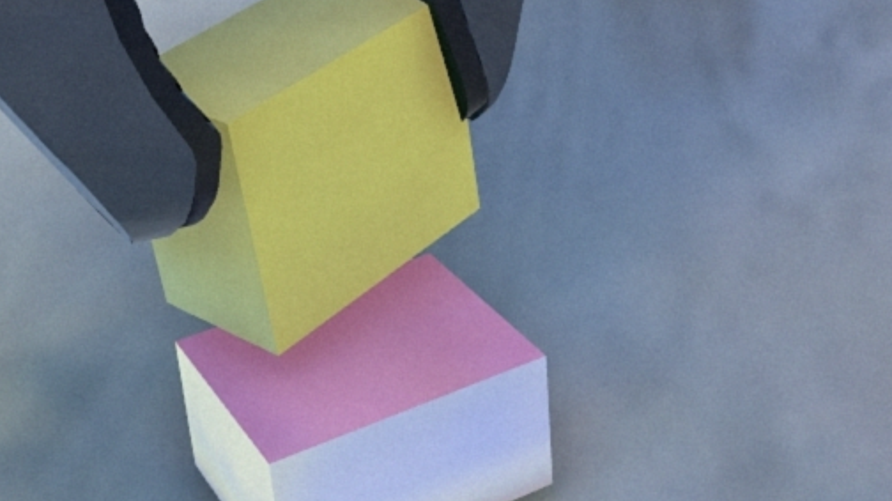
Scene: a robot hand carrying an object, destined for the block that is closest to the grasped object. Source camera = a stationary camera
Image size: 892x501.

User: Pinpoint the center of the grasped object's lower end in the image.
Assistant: [327, 253]

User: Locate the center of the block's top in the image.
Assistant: [356, 348]

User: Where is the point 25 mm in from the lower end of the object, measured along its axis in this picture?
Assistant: [287, 43]

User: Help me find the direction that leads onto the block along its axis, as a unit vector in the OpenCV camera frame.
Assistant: [0.06, 0.91, 0.42]

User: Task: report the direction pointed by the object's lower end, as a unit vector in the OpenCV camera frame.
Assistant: [0.12, 0.88, 0.46]

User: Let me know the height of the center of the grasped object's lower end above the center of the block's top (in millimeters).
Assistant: 3.6 mm

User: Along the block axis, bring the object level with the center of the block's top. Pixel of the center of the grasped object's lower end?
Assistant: [330, 283]

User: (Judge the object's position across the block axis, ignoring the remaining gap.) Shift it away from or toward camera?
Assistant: Toward

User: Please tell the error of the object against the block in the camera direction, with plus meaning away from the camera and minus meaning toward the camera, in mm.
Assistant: +12.8 mm

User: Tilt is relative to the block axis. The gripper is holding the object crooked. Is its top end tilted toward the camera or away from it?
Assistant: toward

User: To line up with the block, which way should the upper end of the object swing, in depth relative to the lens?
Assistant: Away from the lens

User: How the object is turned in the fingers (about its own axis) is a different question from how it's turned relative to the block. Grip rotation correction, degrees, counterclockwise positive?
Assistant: -19°

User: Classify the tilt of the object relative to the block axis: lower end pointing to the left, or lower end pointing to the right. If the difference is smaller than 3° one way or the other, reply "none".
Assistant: Right

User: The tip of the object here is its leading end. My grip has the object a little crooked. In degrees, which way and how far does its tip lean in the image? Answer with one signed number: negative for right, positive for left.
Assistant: -4°

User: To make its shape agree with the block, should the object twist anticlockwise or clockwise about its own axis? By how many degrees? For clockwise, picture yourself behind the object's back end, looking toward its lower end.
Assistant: Clockwise, 19°

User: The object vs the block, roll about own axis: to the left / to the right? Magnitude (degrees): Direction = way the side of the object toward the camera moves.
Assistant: Right, 19°
